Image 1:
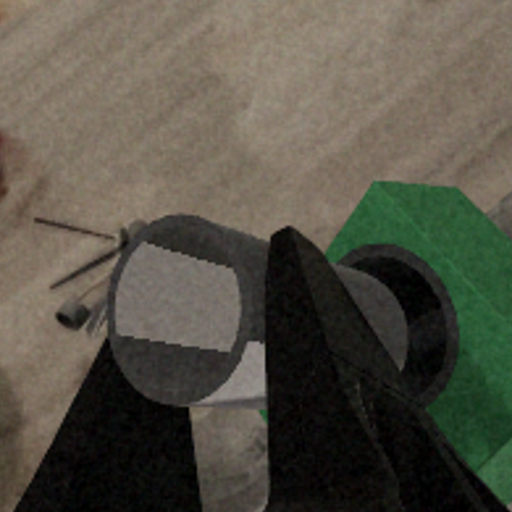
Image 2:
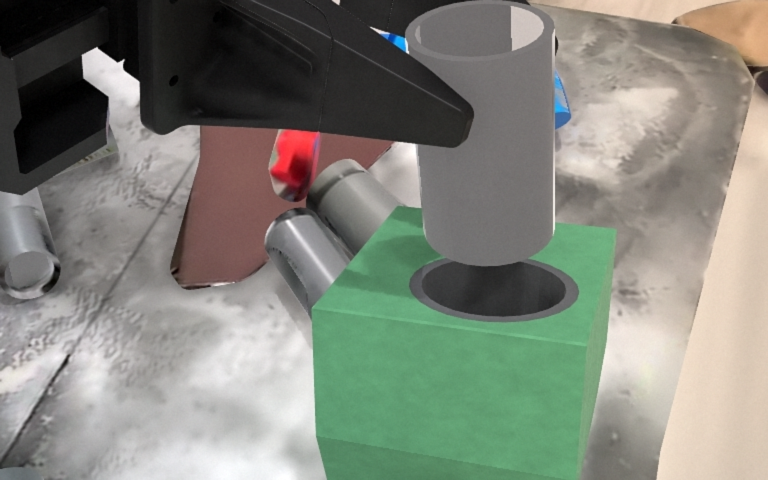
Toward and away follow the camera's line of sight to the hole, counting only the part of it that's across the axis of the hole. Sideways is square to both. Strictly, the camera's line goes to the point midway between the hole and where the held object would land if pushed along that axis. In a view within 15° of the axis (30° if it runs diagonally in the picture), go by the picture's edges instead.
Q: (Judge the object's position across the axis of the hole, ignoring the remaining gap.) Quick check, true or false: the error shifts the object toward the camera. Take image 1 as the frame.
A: True

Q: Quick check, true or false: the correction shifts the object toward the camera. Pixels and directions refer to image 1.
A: False

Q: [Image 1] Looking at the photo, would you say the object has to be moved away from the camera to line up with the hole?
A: Yes

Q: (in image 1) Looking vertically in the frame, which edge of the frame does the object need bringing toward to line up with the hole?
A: The top edge

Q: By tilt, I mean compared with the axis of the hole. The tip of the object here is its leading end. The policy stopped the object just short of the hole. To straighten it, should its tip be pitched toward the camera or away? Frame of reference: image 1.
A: Its tip should be pitched toward the camera.

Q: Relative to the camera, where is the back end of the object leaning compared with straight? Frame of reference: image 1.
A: Toward the camera

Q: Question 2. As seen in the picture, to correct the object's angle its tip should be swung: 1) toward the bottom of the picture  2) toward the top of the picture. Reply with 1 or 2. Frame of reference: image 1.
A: 2

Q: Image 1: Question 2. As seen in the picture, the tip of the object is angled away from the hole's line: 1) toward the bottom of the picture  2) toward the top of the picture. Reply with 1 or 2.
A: 1
